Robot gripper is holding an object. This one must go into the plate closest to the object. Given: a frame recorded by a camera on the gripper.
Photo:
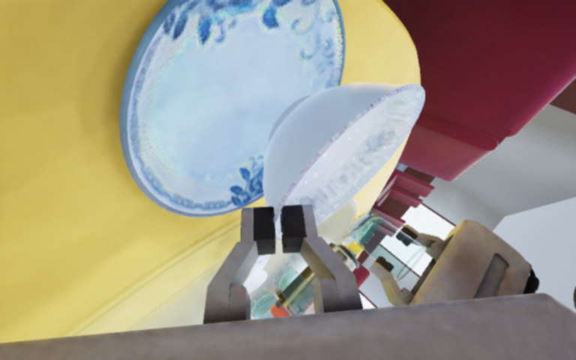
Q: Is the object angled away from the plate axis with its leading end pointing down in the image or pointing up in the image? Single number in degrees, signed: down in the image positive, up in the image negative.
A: -7
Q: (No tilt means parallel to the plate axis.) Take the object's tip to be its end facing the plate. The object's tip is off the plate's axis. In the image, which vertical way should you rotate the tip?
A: Down
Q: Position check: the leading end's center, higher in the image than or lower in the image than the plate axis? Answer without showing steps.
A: higher
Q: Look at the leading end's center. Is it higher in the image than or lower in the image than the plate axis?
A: higher
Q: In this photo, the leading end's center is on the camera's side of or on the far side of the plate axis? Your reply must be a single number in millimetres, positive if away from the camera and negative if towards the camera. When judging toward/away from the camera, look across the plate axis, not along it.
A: 10
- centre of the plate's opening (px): x=265, y=122
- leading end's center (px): x=298, y=128
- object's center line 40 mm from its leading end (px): x=340, y=168
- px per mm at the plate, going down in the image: 1.5
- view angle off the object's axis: 60°
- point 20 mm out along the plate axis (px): x=286, y=137
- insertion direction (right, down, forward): [-0.69, -0.58, 0.43]
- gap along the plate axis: 17 mm
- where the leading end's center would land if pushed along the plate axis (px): x=280, y=116
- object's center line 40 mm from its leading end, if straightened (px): x=345, y=161
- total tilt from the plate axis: 7°
